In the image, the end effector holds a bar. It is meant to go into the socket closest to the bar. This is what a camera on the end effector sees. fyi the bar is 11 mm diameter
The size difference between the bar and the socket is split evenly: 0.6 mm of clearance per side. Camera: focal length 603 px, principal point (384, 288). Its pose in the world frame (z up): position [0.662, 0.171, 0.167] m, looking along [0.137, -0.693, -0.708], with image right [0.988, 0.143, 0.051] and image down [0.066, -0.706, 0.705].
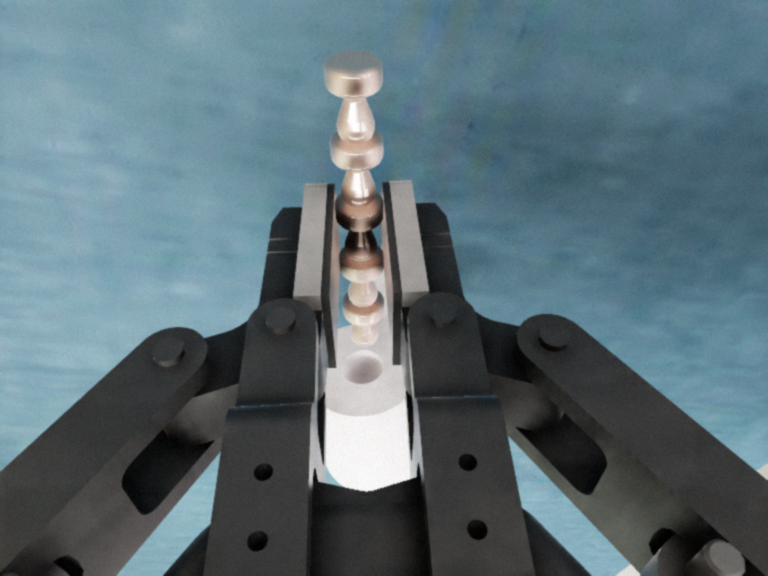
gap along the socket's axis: 9.8 mm

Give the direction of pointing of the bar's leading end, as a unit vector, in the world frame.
[0.15, -0.99, -0.01]
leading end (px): (364, 339)

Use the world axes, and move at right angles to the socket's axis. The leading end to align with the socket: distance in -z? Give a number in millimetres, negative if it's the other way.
-1.9
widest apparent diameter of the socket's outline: 42 px
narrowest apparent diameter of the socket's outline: 33 px
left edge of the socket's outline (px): (341, 369)

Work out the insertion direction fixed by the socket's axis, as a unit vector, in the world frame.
[0.20, -0.98, 0.00]
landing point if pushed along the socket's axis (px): (367, 360)
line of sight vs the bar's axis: 40°
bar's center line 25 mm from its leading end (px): (362, 274)

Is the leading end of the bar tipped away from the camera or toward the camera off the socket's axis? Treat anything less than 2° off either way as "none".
none
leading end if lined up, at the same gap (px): (359, 344)
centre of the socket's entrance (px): (362, 366)

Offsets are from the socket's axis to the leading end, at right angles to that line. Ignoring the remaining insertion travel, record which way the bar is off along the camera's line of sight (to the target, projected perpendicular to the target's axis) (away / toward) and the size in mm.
Away, 1.8 mm

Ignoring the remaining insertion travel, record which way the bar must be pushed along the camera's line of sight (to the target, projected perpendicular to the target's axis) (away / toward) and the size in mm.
Toward, 1.8 mm
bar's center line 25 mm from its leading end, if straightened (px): (356, 274)

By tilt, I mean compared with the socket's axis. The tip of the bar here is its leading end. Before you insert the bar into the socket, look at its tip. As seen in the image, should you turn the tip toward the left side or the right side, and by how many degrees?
The right side, 3 degrees

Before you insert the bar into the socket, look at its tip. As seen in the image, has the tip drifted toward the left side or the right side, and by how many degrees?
The left side, 3 degrees
